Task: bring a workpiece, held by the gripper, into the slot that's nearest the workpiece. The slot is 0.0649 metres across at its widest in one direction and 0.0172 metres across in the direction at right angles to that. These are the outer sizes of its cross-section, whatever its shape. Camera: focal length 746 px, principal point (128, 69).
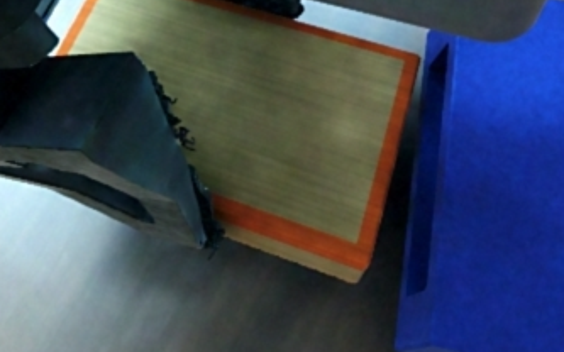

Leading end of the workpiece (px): (391, 164)
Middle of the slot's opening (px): (427, 166)
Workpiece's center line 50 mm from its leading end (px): (209, 106)
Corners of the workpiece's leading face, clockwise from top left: (422, 53), (370, 265), (356, 286), (408, 84)
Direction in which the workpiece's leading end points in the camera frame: [0.92, 0.29, -0.26]
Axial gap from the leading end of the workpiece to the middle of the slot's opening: 0.0085 m
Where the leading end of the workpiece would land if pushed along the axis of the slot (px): (424, 171)
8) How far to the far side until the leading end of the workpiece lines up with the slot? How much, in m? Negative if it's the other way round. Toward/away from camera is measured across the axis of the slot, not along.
-0.0018
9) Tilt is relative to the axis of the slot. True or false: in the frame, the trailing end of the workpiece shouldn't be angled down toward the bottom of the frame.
False
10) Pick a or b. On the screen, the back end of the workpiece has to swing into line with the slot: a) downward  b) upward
a
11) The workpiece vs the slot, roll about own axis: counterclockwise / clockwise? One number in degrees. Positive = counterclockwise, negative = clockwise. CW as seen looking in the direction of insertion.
10
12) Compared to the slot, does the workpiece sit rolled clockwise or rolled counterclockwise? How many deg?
Counterclockwise, 10°
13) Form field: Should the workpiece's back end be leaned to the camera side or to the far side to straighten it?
The back end should be leaned 7° to the camera side.
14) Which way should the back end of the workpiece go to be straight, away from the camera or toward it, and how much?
Toward the camera, 7 degrees.
